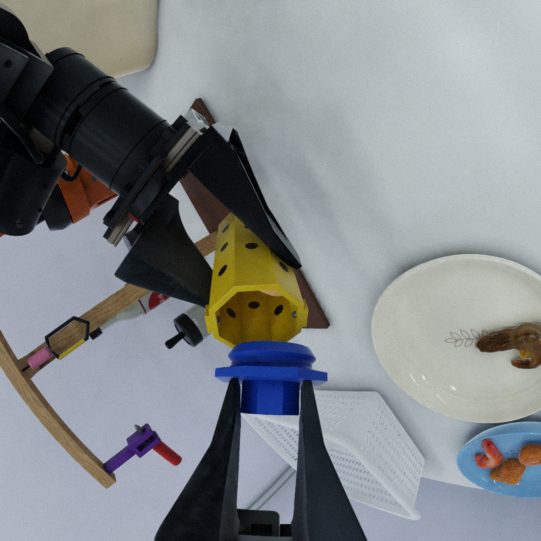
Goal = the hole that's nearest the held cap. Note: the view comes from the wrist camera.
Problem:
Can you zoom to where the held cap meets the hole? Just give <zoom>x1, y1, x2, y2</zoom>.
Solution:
<zoom>130, 230, 350, 450</zoom>
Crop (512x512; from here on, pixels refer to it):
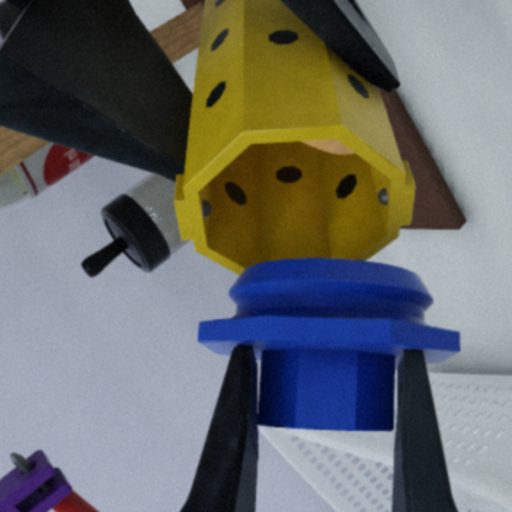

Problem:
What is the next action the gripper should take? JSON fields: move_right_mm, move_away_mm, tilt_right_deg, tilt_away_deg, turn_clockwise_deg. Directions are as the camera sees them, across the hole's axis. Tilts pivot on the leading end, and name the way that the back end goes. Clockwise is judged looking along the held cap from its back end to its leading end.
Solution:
{"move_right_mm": -5.4, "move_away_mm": -0.3, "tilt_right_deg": 10, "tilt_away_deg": -28, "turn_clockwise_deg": 0}

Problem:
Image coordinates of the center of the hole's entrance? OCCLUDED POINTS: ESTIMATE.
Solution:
(296, 215)

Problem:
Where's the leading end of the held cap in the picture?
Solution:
(331, 279)

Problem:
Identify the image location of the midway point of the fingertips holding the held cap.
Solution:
(329, 373)

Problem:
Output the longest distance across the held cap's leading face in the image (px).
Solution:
187

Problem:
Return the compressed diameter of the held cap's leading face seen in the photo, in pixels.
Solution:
40

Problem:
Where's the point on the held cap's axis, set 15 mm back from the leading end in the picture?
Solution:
(328, 356)

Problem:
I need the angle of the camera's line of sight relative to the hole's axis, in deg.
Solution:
44

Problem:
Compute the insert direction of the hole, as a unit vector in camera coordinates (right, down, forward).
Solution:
[-0.11, -0.55, 0.83]

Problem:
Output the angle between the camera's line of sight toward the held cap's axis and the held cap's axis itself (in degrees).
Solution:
78

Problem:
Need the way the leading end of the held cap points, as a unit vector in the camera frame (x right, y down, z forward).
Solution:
[0.04, -0.88, 0.48]

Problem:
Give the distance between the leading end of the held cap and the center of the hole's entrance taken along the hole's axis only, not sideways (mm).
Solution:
18.7

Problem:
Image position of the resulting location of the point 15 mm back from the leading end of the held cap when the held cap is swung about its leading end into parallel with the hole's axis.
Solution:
(341, 342)

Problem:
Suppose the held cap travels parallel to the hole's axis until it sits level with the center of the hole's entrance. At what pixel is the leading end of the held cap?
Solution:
(321, 213)

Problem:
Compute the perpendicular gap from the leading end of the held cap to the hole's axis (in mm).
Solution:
5.4
